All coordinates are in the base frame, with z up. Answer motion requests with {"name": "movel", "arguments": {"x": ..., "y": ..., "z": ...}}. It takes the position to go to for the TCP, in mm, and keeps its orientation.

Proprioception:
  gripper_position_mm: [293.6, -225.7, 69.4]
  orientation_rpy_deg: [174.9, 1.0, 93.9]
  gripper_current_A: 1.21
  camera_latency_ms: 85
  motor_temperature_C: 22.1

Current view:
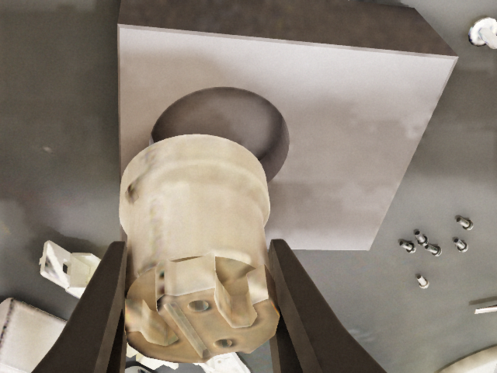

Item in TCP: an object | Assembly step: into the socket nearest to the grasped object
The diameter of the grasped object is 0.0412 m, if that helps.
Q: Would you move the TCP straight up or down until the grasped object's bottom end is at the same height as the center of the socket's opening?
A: {"name": "movel", "arguments": {"x": 293.6, "y": -225.7, "z": 58.6}}
